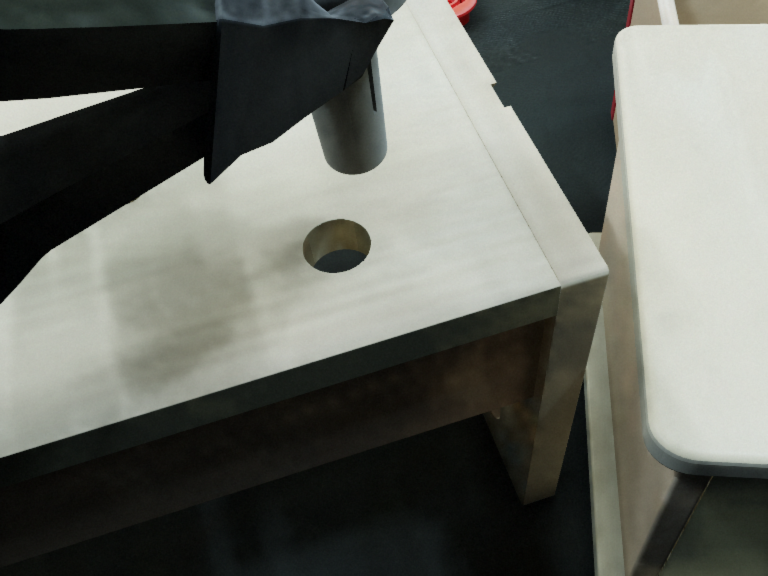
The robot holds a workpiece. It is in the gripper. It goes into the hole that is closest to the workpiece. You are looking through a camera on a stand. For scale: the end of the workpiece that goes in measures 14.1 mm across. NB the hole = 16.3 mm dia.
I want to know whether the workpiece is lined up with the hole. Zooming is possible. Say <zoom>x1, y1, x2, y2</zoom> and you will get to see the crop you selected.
<zoom>150, 0, 550, 400</zoom>
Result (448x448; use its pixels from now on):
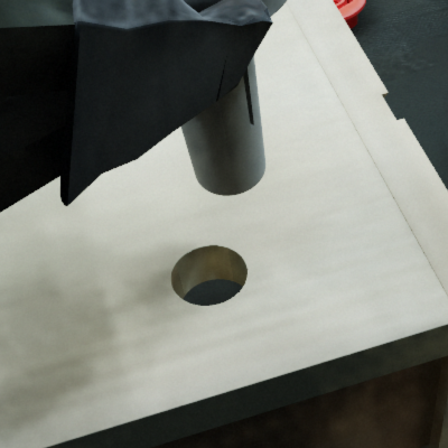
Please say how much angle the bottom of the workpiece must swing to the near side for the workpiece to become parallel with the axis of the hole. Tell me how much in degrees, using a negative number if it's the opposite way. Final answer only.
5
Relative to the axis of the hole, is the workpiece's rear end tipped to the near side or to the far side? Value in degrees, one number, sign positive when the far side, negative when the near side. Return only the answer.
-5
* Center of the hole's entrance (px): (209, 274)
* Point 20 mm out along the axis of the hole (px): (195, 210)
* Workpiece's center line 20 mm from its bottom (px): (215, 93)
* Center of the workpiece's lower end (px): (230, 168)
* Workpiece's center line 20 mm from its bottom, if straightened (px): (217, 85)
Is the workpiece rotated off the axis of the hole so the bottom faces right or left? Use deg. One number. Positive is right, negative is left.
2
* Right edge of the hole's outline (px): (247, 267)
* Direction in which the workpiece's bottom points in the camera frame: [0.10, 0.51, 0.85]
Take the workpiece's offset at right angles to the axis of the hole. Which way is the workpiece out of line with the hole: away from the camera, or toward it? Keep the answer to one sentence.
It is out of line away from the camera.
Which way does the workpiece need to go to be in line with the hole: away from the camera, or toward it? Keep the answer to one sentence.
It needs to go toward the camera.
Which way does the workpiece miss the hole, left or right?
right
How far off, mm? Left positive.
-8.2 mm
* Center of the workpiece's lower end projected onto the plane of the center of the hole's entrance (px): (245, 258)
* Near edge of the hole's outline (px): (214, 304)
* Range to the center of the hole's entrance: 20.2 cm
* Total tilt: 5 deg
